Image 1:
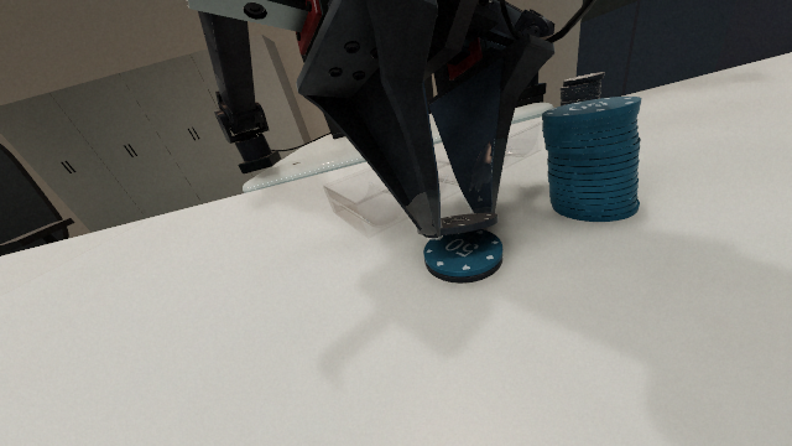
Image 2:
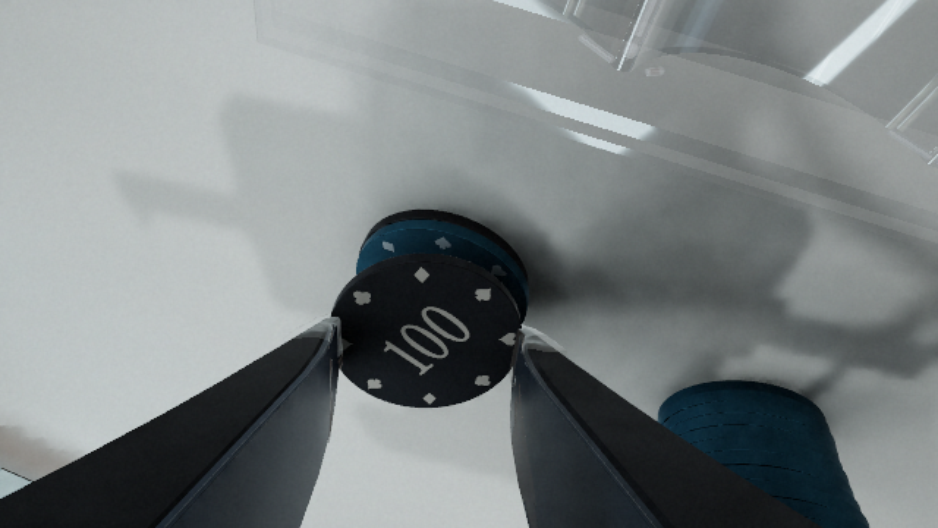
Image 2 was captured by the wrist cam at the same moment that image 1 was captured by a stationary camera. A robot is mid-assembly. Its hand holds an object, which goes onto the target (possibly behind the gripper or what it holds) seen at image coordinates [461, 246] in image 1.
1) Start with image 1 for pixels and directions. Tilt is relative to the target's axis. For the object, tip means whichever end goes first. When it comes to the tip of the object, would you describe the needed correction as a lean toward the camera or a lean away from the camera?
Away
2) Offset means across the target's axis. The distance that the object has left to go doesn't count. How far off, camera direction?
1 mm too far from the camera.
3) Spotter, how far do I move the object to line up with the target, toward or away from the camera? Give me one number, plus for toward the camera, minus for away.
+1 mm
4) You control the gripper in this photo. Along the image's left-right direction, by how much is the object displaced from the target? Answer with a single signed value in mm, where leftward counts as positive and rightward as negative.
+1 mm
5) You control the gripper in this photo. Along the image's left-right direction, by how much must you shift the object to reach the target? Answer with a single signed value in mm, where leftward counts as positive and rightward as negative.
-1 mm
